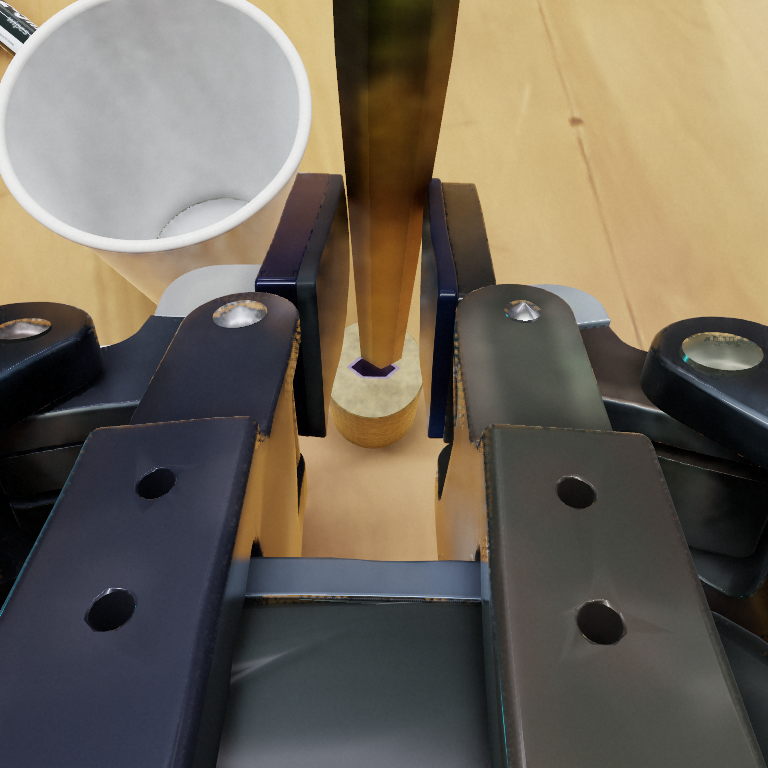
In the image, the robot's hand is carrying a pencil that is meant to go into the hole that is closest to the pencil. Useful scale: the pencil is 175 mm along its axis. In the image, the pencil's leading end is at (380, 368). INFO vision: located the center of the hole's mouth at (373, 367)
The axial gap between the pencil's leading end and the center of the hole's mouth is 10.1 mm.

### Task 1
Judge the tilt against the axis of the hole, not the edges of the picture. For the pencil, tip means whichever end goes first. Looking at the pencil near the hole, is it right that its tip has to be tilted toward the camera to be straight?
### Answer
Yes

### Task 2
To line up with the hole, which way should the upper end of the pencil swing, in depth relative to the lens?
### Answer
Away from the lens

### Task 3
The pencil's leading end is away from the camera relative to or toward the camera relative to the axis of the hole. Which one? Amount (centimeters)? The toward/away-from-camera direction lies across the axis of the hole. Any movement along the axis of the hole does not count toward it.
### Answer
Toward, 0.32 cm

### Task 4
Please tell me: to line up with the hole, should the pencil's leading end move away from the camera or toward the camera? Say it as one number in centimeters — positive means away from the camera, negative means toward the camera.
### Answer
0.32

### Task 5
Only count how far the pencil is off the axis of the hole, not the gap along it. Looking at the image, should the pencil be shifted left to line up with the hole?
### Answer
Yes

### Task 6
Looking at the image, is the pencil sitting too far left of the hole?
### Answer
No

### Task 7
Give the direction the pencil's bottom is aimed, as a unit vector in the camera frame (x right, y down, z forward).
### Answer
[-0.01, 0.18, 0.98]

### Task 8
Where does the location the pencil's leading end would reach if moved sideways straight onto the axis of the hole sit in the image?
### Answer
(373, 358)

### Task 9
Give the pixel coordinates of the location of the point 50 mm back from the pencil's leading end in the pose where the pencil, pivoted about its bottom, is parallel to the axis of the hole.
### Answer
(383, 310)

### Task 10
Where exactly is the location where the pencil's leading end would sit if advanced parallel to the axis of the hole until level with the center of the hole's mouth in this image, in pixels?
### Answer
(380, 377)

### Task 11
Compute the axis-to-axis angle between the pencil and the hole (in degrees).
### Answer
6°
